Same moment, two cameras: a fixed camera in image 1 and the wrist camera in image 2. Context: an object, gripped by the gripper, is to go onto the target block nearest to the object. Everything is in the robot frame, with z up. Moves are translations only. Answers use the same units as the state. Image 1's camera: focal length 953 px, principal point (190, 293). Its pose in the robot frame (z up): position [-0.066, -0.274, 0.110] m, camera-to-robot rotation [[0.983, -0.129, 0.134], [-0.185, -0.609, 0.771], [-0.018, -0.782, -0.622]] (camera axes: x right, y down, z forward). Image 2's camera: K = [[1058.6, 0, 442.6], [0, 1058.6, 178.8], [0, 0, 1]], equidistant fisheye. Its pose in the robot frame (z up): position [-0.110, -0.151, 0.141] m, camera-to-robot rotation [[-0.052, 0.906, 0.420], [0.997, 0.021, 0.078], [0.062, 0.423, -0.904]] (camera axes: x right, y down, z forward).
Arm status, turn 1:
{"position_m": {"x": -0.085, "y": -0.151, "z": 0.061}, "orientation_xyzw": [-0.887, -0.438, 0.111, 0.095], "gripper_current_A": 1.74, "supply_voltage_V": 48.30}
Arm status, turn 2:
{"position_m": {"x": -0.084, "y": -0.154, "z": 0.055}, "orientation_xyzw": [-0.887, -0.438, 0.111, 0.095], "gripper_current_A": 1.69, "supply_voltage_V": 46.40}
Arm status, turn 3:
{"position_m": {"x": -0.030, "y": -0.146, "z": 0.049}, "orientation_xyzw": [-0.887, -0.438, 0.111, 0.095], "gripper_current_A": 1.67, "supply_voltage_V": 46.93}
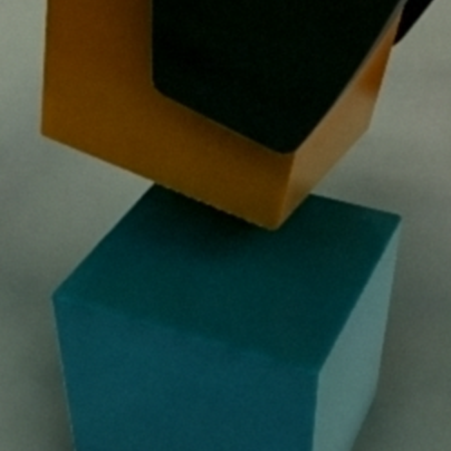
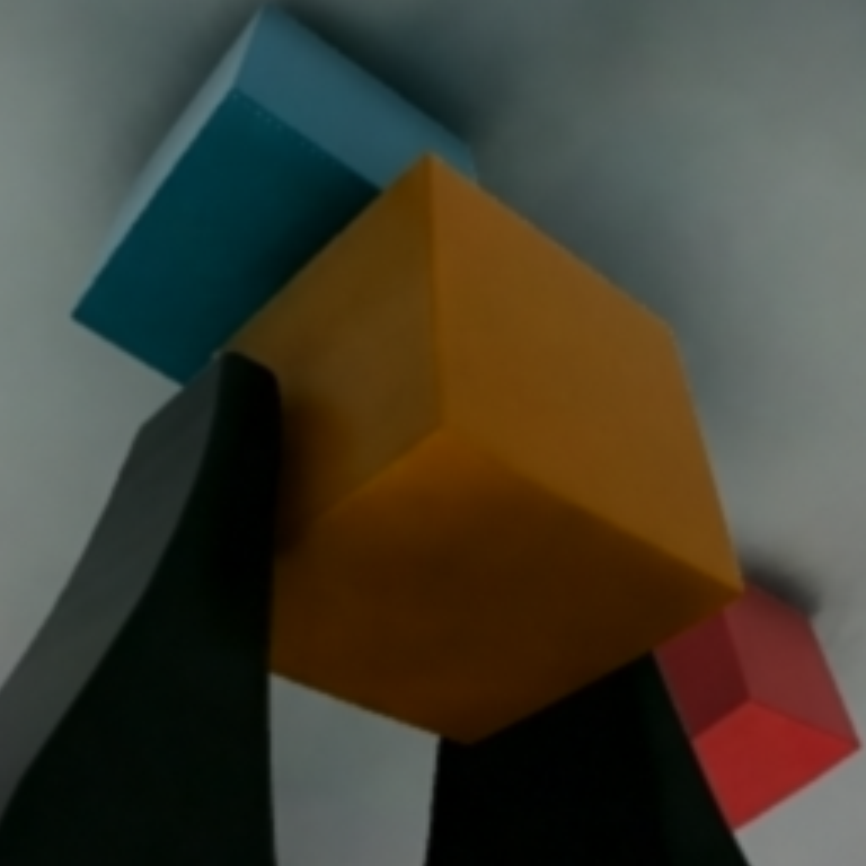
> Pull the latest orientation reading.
[-0.887, -0.438, 0.111, 0.095]

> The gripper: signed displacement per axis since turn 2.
{"x": 0.054, "y": 0.008, "z": -0.006}
